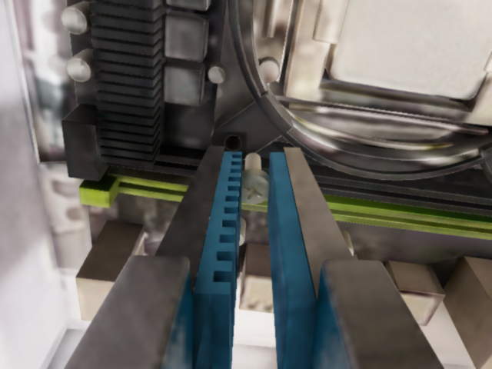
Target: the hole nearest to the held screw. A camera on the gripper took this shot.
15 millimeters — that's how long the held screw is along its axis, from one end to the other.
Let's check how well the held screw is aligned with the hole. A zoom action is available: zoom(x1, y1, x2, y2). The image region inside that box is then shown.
zoom(200, 100, 300, 200)
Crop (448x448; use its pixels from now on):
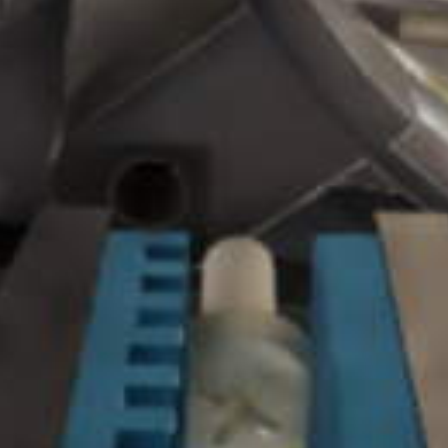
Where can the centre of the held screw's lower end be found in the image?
(238, 264)
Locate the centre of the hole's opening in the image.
(149, 193)
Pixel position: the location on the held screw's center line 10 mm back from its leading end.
(238, 354)
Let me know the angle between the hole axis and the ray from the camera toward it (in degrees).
26.9
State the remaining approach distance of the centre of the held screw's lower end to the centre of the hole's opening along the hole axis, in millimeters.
4.6 mm
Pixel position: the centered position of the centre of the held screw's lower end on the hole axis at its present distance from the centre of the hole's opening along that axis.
(144, 230)
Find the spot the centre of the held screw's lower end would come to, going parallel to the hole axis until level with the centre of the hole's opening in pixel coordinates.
(239, 226)
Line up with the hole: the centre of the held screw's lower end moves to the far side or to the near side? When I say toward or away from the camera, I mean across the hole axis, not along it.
Near side
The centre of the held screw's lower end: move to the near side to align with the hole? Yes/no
Yes
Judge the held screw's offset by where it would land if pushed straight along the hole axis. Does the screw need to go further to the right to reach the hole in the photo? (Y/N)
N
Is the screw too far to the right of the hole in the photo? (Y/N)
Y
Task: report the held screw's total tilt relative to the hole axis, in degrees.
1.5
